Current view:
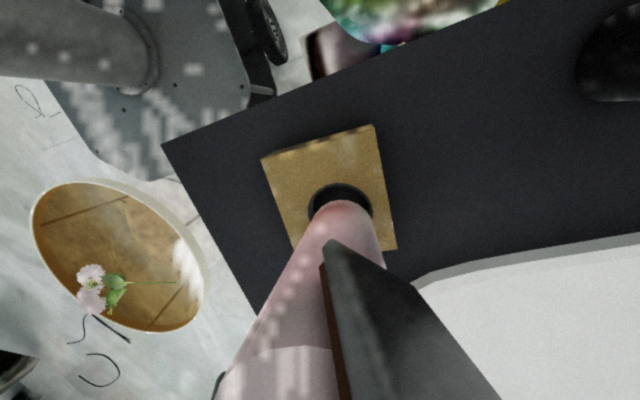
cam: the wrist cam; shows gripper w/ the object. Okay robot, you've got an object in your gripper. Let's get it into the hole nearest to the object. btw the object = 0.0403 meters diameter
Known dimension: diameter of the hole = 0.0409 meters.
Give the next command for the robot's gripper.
Tilt the object's back end 11° further from the camera, pivoting on its leading end. Shift the object 3 mm to the left and 7 mm nearer to the camera. Then guide it straight in.
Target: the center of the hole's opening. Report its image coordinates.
[339, 213]
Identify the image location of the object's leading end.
[341, 230]
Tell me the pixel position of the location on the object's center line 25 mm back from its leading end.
[340, 245]
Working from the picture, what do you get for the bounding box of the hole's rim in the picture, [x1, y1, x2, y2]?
[310, 185, 370, 239]
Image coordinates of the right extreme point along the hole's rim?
[370, 218]
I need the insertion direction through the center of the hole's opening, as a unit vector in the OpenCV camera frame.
[0.15, -0.38, 0.91]
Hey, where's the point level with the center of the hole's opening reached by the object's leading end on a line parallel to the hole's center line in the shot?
[342, 223]
